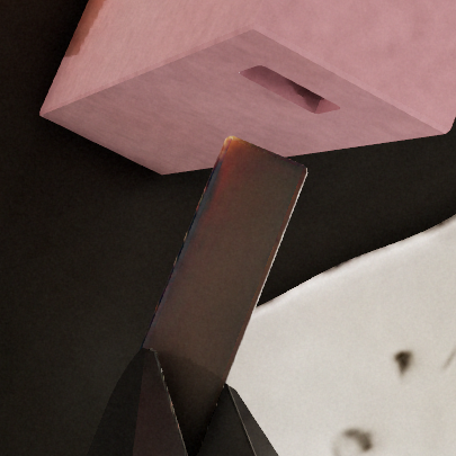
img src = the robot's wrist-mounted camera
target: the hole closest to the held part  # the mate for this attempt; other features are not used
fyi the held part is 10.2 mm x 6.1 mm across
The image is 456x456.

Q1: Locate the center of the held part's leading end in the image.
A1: (265,156)
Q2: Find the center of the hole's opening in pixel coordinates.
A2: (289,90)
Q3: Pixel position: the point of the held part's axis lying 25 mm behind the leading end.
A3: (186,354)
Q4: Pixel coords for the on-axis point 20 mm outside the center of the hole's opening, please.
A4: (223,250)
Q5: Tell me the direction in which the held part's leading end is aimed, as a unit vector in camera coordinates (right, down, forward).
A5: [0.37, -0.90, 0.25]
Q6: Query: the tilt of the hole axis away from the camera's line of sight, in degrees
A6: 74°
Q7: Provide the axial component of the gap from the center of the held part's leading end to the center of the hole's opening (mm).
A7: 7 mm
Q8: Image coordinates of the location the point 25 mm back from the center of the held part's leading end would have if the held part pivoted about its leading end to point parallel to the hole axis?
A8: (183,356)
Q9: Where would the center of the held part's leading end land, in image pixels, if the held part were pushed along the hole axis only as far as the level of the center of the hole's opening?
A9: (289,98)
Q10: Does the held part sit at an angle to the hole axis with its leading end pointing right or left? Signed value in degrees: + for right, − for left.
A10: 0
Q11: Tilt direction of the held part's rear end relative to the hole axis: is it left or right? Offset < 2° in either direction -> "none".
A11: none
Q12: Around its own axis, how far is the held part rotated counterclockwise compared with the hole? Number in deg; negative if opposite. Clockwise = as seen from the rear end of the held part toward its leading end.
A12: +19
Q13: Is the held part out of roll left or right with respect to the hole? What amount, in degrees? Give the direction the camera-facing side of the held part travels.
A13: left, 19°
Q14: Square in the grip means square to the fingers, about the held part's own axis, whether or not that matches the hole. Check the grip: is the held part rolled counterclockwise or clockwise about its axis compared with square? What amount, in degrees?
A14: counterclockwise, 19°
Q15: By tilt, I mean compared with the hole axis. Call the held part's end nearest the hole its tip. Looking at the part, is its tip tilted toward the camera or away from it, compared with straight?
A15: away
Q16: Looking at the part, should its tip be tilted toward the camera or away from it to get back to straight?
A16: toward
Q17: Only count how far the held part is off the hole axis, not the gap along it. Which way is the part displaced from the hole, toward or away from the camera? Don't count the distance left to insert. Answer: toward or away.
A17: away
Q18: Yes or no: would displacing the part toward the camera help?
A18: Yes
